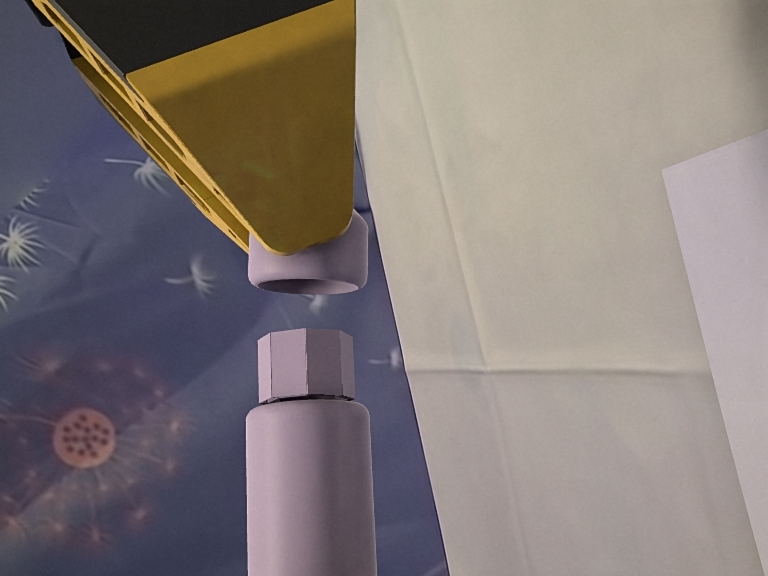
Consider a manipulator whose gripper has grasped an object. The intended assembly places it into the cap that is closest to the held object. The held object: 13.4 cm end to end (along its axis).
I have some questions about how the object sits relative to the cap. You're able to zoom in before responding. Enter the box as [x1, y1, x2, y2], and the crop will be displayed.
[70, 146, 500, 576]
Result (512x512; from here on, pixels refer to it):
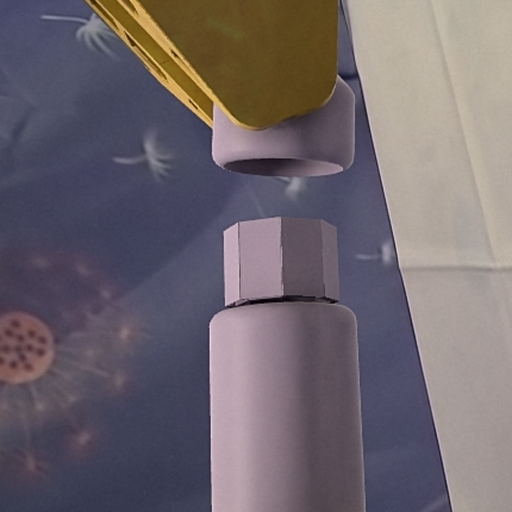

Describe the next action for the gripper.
Tilt the object's rear end 3 deg left and 7 deg away from the camera, pivoting on its leading end. Then push it straight in.
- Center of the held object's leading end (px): (280, 229)
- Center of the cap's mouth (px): (283, 167)
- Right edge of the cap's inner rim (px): (343, 168)
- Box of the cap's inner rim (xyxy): [222, 157, 343, 176]
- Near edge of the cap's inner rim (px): (283, 157)
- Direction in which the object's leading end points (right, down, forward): [-0.05, -0.96, 0.26]
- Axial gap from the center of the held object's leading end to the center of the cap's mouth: 9 mm
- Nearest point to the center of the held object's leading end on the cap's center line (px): (282, 229)
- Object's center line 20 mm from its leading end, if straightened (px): (277, 364)
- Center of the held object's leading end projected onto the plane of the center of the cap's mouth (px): (281, 166)
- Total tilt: 7 deg
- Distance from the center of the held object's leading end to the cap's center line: 1 mm
